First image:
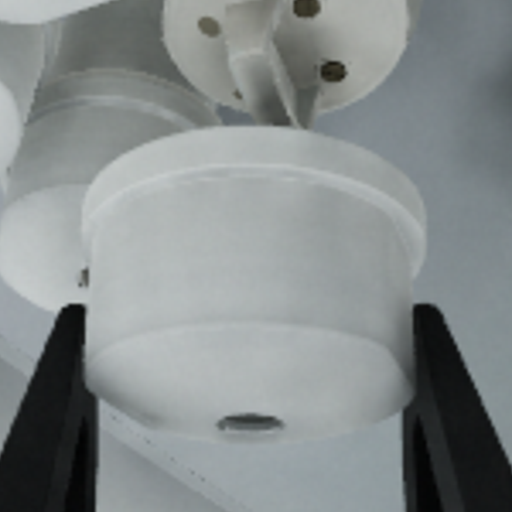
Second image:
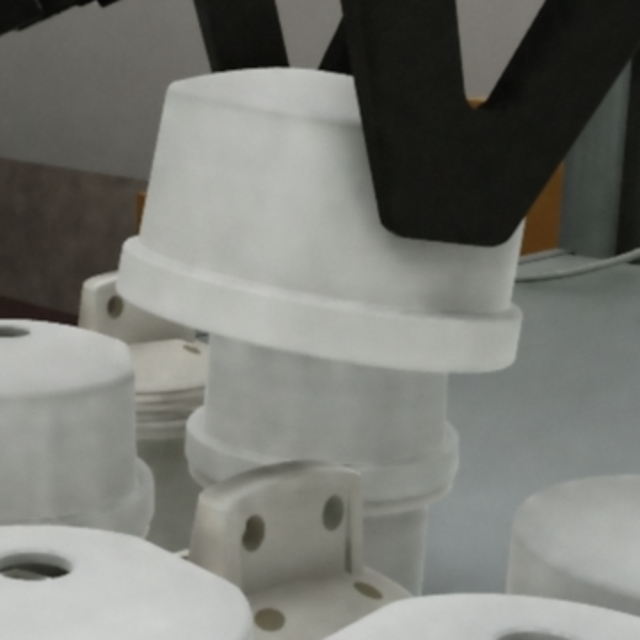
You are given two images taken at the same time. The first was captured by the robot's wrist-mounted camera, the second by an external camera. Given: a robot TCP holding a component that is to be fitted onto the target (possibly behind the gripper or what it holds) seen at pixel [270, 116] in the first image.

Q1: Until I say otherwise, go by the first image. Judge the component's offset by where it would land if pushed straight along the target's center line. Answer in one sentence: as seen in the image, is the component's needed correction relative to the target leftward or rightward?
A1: Its needed correction is rightward.
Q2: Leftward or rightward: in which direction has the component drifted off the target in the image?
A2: Leftward
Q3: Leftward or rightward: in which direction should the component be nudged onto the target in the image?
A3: Rightward
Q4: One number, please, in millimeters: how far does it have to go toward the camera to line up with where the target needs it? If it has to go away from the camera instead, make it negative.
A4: +2.2 mm
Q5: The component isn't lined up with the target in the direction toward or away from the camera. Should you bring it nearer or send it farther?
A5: Nearer
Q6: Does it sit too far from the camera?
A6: Yes.
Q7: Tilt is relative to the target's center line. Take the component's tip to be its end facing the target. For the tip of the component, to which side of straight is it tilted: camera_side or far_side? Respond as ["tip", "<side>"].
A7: ["tip", "camera_side"]
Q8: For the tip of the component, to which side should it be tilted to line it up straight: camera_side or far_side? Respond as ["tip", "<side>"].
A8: ["tip", "far_side"]
